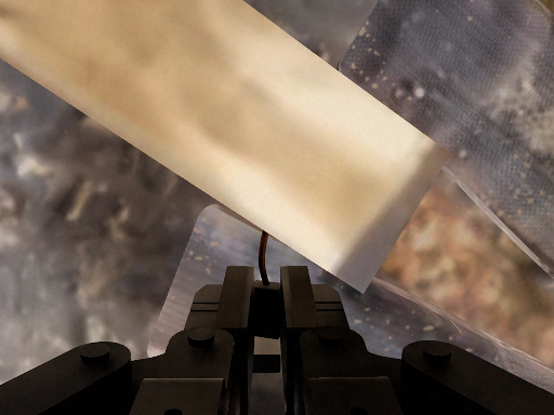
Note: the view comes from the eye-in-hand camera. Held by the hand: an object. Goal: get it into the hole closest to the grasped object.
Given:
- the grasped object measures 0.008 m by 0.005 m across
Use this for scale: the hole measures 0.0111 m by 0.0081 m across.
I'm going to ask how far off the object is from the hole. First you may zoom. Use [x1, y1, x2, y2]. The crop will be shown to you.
[170, 210, 360, 400]
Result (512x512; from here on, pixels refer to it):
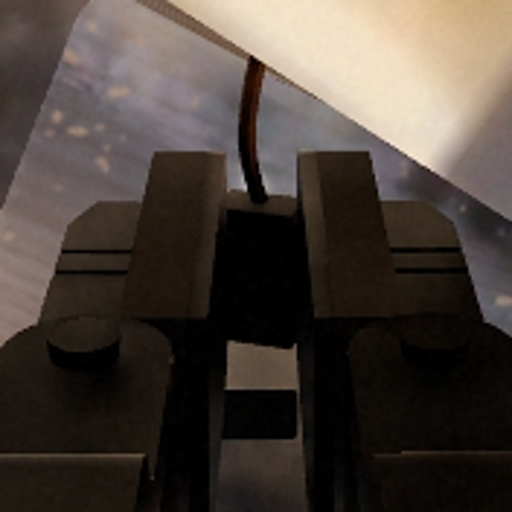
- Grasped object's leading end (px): (260, 334)
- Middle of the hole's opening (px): (240, 414)
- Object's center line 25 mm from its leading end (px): (259, 92)
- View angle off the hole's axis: 55°
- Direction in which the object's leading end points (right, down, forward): [0.00, 0.96, 0.28]
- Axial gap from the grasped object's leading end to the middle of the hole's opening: 6.8 mm
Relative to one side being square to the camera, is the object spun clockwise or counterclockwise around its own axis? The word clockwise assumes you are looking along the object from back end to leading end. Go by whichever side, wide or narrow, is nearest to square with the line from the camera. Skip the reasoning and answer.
Clockwise
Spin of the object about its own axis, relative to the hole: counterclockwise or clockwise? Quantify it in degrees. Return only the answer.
Clockwise, 17°
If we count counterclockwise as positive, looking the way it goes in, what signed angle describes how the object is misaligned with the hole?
-17°
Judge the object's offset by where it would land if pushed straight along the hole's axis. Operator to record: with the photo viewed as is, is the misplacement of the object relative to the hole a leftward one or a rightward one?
Rightward
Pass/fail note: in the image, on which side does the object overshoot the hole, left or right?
Right
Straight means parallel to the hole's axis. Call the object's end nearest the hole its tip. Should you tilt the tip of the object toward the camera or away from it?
away
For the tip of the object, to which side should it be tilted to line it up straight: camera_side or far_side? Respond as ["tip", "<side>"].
["tip", "far_side"]
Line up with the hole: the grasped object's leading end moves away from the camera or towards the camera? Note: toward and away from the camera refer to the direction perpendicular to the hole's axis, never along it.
Towards
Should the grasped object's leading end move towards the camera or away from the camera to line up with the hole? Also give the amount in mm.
Towards, 3.4 mm
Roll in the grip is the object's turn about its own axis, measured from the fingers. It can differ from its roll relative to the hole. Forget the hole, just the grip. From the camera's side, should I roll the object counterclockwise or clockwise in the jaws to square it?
counterclockwise
